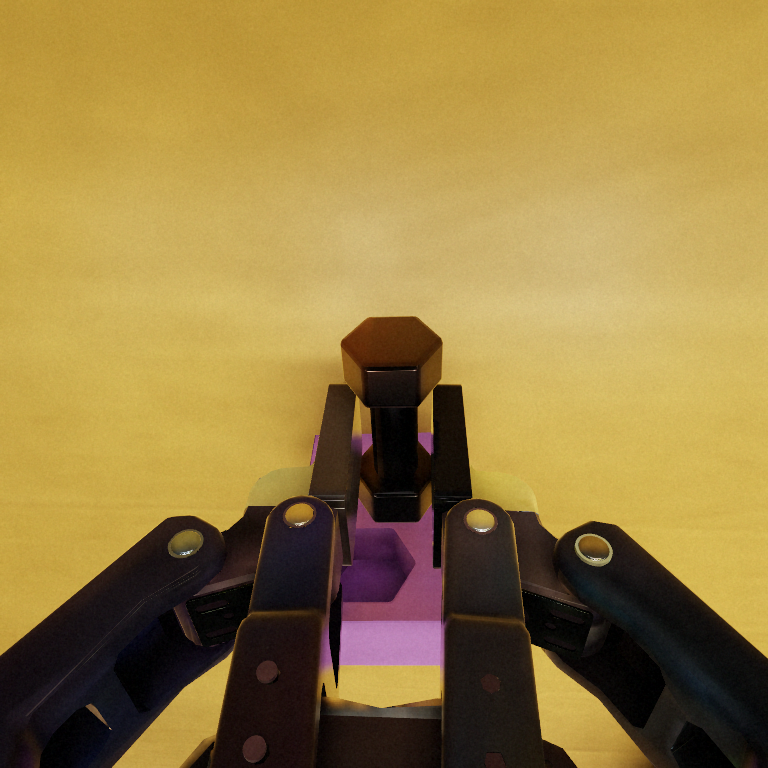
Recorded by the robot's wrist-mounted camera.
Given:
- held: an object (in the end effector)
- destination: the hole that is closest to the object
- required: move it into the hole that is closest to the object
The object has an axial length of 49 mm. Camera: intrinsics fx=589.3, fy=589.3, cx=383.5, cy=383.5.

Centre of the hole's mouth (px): (368, 563)
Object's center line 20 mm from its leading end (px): (395, 440)
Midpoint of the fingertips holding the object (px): (396, 415)
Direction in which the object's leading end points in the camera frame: [0.04, 0.78, 0.62]

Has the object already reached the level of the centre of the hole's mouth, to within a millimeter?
No
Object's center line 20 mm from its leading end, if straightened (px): (393, 440)
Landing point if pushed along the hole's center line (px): (401, 561)
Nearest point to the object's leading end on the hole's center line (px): (360, 498)

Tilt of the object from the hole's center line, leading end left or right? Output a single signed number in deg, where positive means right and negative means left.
-1
